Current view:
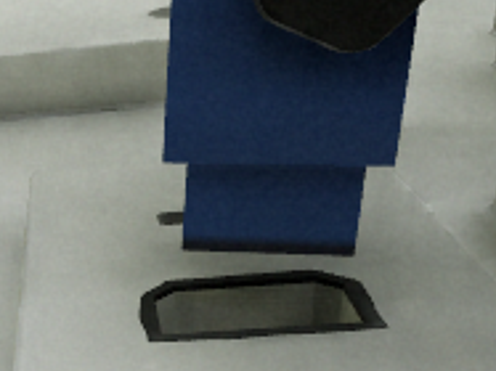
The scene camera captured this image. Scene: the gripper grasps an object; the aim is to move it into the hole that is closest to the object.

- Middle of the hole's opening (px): (253, 303)
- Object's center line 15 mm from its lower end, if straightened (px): (273, 93)

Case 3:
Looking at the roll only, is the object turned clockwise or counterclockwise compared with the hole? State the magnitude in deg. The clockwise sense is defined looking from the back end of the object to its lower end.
Clockwise, 10°

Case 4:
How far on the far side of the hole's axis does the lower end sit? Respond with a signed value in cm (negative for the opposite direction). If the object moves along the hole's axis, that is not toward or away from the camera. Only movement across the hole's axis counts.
0.35

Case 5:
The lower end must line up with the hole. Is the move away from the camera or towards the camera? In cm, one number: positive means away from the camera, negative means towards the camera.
-0.35
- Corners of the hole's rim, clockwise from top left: (151, 286), (338, 274), (368, 322), (160, 335)
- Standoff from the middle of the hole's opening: 0.50 cm

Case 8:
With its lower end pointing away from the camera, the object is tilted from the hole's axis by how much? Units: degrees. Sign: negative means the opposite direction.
-9

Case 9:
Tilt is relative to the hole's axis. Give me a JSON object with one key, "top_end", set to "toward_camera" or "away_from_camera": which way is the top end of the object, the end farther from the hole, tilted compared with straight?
{"top_end": "away_from_camera"}
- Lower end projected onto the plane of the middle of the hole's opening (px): (263, 289)
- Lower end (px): (265, 244)

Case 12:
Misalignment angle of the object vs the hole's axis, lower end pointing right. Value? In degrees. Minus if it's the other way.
-3

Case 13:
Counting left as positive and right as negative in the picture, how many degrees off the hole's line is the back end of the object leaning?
-3°
